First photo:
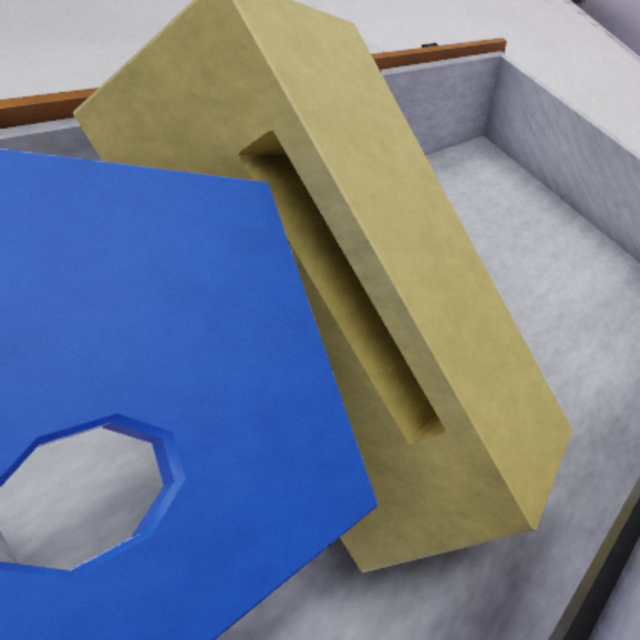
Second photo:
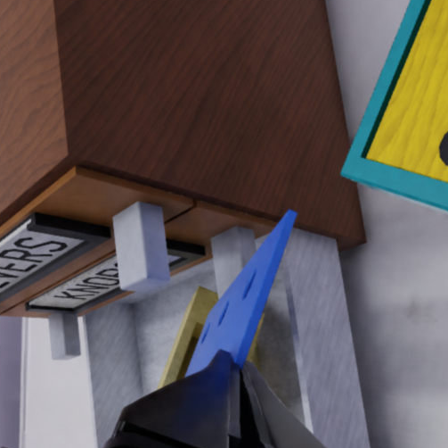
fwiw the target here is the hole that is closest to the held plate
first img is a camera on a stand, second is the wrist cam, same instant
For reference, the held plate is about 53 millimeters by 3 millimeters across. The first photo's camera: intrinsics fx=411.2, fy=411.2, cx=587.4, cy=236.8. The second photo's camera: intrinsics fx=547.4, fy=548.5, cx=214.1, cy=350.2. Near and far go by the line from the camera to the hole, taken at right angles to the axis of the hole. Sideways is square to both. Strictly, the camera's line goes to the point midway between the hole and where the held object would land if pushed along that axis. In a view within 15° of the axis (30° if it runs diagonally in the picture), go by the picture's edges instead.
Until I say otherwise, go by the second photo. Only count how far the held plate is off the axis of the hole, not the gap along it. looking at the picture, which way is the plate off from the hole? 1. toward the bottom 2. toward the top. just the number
2
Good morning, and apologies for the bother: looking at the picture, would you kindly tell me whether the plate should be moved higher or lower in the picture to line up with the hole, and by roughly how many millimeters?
Lower, by 3.7 mm
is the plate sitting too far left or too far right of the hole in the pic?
too far right
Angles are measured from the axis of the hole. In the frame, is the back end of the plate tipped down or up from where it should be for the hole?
down
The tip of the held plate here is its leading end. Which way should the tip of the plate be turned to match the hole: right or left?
Left
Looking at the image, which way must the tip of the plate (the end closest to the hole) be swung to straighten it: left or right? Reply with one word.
left
